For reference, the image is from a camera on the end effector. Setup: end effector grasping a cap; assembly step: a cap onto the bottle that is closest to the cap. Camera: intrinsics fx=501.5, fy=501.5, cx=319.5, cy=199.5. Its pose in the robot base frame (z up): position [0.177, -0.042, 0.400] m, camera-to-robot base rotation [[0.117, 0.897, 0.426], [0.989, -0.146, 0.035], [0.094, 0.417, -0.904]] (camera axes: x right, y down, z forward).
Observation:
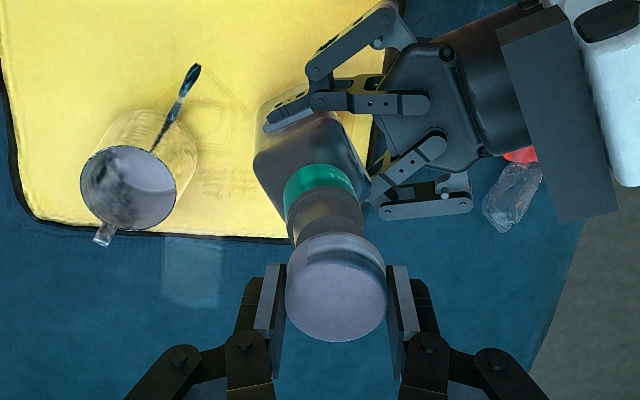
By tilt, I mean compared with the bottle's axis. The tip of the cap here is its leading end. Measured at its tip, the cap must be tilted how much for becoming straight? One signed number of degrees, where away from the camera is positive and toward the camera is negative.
+3°
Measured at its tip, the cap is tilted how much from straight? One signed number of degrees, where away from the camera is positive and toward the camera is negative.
-3°
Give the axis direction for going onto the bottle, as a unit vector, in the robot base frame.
[0.00, 0.00, -1.00]
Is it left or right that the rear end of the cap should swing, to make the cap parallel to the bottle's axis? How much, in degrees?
Right, 8 degrees
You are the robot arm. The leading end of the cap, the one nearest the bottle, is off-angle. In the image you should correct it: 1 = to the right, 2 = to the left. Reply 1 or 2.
2
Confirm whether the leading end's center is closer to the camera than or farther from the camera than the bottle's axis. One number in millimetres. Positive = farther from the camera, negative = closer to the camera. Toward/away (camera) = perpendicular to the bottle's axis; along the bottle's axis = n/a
-0.7
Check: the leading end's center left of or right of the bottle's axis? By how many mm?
Left, 0.3 mm
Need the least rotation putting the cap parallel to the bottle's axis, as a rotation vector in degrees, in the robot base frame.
[-8, -4, 0]
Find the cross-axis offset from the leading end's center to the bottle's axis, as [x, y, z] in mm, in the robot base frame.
[0.6, 0.3, 0.0]
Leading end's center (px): (336, 271)
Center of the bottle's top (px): (331, 247)
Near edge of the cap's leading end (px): (326, 231)
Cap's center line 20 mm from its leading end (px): (335, 305)
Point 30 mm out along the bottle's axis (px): (340, 286)
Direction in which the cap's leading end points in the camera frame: [0.03, -0.49, 0.87]
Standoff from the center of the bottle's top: 20.5 mm
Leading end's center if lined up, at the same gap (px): (337, 272)
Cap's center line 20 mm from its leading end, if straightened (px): (342, 301)
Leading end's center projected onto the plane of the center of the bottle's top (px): (330, 246)
